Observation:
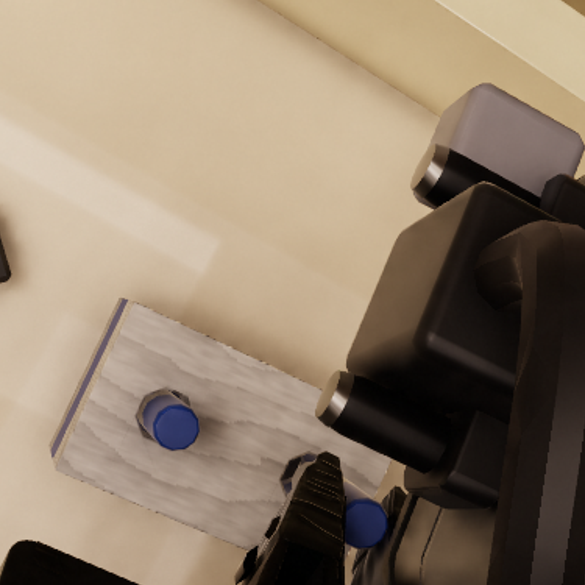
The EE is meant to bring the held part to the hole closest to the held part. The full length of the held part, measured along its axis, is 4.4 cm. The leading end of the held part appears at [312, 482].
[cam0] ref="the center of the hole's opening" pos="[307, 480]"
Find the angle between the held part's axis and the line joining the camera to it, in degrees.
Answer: 14.6°

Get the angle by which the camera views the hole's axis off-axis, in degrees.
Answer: 17.4°

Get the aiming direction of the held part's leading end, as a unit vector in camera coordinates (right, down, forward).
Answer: [-0.23, -0.08, 0.97]

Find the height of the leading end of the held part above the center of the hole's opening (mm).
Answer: 2.9 mm

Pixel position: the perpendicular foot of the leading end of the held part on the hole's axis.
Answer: [310, 482]

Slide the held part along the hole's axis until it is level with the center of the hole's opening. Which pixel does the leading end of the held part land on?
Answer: [309, 480]

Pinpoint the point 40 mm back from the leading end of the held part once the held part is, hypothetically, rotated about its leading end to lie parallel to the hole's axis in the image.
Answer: [371, 523]

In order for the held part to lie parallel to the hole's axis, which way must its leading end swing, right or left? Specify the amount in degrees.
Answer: left, 3.1°

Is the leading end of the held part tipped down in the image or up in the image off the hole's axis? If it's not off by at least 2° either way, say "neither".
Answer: neither
